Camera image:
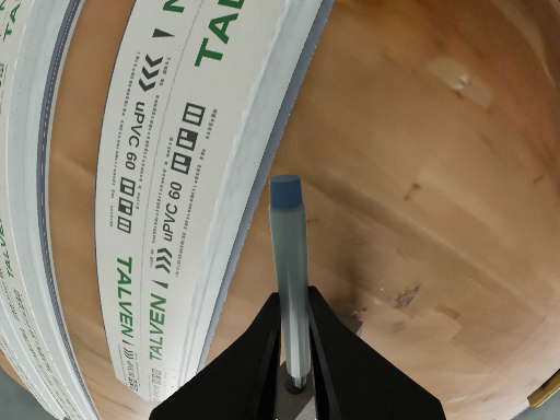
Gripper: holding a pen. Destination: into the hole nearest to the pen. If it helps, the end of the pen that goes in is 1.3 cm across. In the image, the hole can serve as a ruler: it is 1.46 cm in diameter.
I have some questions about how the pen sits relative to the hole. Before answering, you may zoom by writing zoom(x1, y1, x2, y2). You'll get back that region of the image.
zoom(240, 310, 350, 420)
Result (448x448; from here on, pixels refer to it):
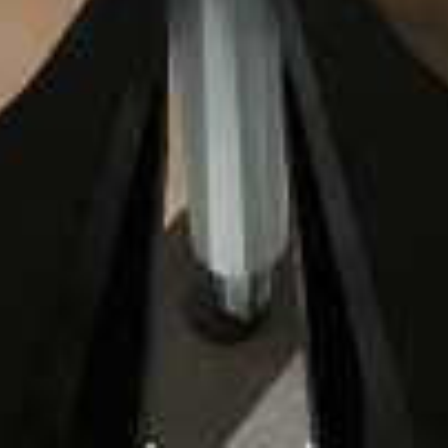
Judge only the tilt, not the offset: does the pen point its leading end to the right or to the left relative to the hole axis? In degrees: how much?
Right, 0.3°
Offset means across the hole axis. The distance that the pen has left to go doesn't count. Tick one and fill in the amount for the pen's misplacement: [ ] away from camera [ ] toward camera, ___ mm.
Toward camera, 4.7 mm
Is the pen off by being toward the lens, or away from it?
Toward the lens, 4.7 mm.
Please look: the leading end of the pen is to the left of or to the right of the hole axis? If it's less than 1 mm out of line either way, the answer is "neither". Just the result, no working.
Right
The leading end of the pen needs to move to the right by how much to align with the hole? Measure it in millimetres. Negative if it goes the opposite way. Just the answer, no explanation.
-2.4
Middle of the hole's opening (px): [228, 307]
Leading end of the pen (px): [244, 317]
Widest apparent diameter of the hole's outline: 92 px
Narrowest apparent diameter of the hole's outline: 74 px
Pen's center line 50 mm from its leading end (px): [232, 127]
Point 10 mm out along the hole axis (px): [226, 278]
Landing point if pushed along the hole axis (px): [245, 330]
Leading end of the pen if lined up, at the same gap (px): [227, 294]
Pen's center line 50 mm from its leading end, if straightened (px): [234, 134]
